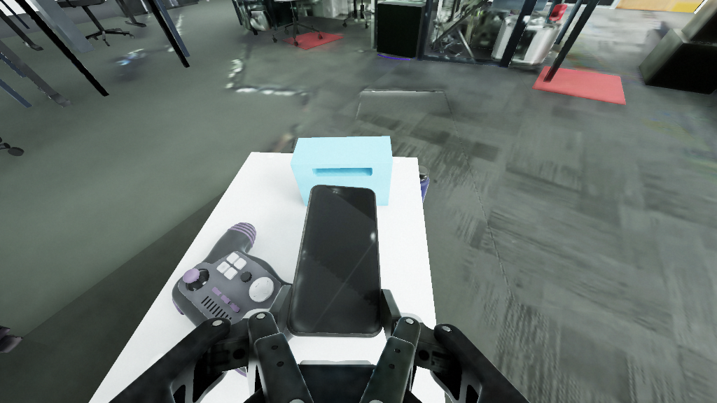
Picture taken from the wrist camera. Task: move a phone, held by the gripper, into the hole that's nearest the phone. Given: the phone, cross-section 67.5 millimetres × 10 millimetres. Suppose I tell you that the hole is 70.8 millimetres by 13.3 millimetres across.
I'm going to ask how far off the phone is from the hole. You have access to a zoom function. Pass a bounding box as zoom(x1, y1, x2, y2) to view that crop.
zoom(190, 140, 450, 400)
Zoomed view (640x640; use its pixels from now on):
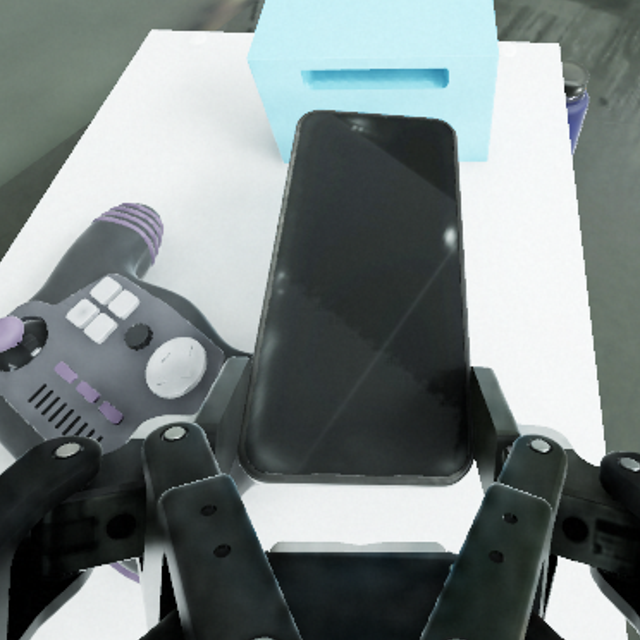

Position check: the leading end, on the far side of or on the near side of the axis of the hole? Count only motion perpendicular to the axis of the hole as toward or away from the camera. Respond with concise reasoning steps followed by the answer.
Leading end at (378, 119), hole at (375, 79)
Gap along the axis ≈ 33.1 mm
Pushed straight in, it lands at (382, 68)
Its miss has a component of 11.8 px to the near side
Scale that way ≈ 1.56 px/mm
Offset = 11.8 / 1.56 = 7.6 mm
So: Near side

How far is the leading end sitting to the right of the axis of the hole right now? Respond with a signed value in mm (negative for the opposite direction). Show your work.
Leading end at (378, 119), hole at (375, 79)
Gap along the axis ≈ 33.1 mm
Pushed straight in, it lands at (382, 68)
Its miss has a component of 6.3 px right
Scale that way ≈ 2.1 px/mm
Offset = 6.3 / 2.1 = 3.0 mm
So: 3.0

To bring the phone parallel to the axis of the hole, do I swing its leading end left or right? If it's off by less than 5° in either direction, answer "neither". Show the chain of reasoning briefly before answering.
Leading end at (378, 119)
50 mm back along its center line: (372, 219)
If it were straight, that would be at (370, 217)
The difference has a component of 2.4 px right
At about 2.68 px/mm, that's 2.4 / 2.68 = 0.9 mm
Its rear end leans asin(0.9 / 50) = 1° that way, so its leading end points left
So: neither

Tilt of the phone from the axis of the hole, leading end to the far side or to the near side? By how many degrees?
Near side, 1°

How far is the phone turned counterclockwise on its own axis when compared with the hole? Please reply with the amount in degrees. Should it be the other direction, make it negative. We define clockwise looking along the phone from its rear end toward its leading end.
-8

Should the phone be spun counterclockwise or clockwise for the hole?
Counterclockwise

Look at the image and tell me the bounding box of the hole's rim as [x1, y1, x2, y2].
[299, 67, 449, 90]

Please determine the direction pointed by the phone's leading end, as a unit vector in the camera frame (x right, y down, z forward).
[0.00, -0.78, 0.62]

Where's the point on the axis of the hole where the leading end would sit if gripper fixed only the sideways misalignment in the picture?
(370, 130)
